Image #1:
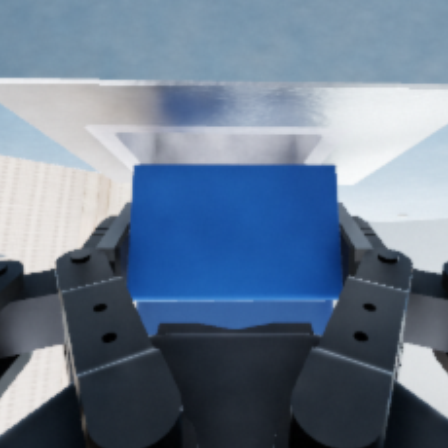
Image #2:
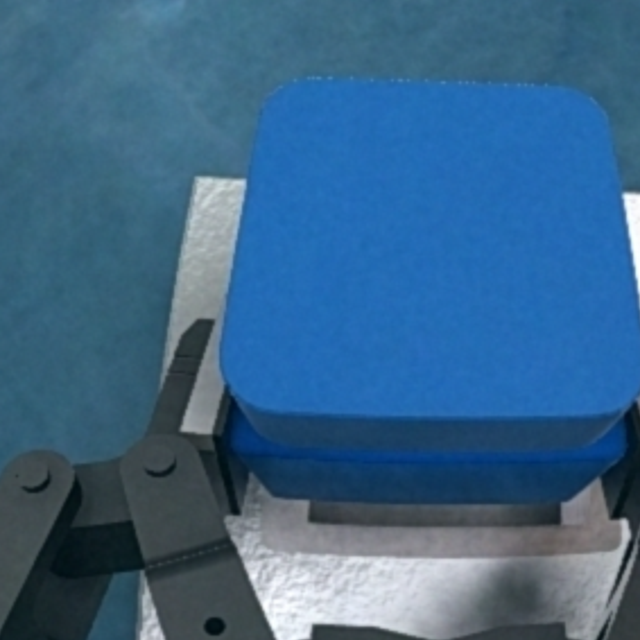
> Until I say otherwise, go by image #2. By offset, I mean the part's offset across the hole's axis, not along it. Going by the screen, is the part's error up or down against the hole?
The error is up on the screen.
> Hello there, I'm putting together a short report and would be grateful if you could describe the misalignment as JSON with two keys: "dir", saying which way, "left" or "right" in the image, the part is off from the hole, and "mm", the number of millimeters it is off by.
{"dir": "left", "mm": 5}
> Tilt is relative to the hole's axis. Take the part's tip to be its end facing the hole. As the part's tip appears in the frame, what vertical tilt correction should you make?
Tip tilted up
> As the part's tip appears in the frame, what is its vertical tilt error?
Tip tilted down
